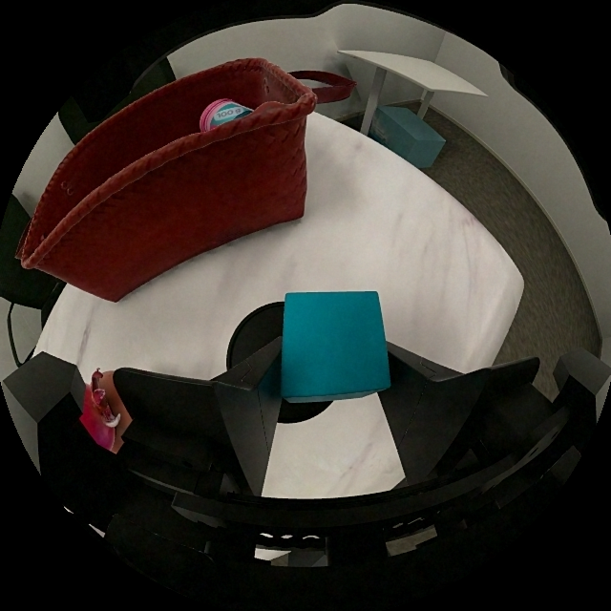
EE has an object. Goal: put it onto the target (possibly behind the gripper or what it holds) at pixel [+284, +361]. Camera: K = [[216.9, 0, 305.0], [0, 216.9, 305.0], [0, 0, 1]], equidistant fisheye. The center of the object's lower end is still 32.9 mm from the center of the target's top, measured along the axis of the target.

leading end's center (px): (326, 363)
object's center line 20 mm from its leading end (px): (331, 352)
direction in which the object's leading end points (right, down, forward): [-0.03, 0.48, 0.87]
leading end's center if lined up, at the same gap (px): (280, 363)
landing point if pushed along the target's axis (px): (320, 361)
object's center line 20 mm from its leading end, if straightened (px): (331, 364)
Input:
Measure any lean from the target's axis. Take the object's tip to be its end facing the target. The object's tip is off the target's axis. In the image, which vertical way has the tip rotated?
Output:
Down
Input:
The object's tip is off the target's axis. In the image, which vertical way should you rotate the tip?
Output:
Up
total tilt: 16°
